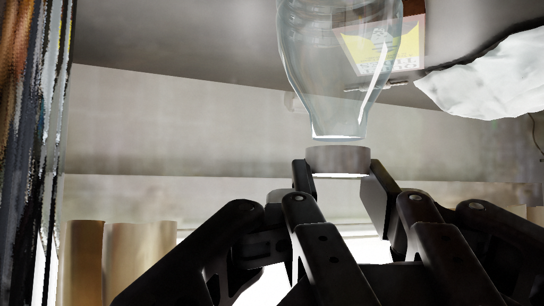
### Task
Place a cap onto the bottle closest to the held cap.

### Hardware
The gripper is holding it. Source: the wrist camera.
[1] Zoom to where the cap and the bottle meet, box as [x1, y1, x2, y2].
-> [250, 110, 370, 230]
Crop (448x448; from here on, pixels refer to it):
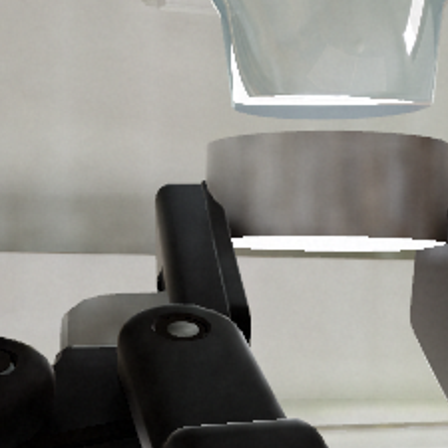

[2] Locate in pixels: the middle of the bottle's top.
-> (331, 105)

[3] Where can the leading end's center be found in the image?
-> (326, 147)

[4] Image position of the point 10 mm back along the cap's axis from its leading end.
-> (326, 227)

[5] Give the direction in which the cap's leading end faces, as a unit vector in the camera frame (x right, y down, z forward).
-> [0.02, -0.99, 0.12]

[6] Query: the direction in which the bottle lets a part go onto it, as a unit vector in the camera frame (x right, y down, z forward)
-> [0.01, -0.99, 0.11]

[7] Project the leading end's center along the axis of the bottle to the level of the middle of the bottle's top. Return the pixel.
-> (325, 101)

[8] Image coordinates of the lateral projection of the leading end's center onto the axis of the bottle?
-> (332, 150)

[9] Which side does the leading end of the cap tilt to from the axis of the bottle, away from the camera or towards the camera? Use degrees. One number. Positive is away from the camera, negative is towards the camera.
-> 0

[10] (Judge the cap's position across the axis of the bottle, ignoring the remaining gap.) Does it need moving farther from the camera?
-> Yes.

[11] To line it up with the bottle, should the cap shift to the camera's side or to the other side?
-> the other side

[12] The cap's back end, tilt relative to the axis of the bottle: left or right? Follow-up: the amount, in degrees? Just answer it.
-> 1 degree left
